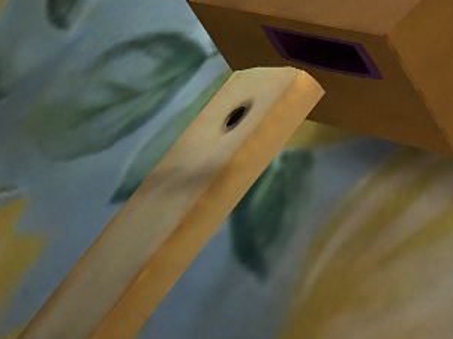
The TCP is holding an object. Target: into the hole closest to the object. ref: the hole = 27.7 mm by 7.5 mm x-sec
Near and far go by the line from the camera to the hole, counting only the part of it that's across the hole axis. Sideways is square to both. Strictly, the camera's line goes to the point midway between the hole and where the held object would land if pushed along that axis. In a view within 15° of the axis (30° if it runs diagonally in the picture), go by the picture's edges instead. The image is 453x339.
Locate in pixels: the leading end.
(284, 75)

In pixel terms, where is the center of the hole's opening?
(321, 53)

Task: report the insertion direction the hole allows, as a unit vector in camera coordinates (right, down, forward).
[0.67, -0.63, 0.41]

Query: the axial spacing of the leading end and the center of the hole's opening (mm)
7.9

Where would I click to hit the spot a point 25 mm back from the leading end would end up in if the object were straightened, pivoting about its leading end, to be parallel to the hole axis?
(189, 165)

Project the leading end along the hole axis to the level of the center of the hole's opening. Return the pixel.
(314, 48)

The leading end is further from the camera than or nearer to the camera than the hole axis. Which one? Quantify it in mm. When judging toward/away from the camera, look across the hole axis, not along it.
1.0 mm further

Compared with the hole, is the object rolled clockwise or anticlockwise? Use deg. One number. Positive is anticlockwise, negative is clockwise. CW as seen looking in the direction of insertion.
7

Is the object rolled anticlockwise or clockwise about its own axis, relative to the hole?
anticlockwise

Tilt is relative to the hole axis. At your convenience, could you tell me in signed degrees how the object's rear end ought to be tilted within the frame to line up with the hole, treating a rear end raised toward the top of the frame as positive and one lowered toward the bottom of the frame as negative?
+7°

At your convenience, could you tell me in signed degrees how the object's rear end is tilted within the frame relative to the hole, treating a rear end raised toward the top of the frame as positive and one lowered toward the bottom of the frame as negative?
-7°
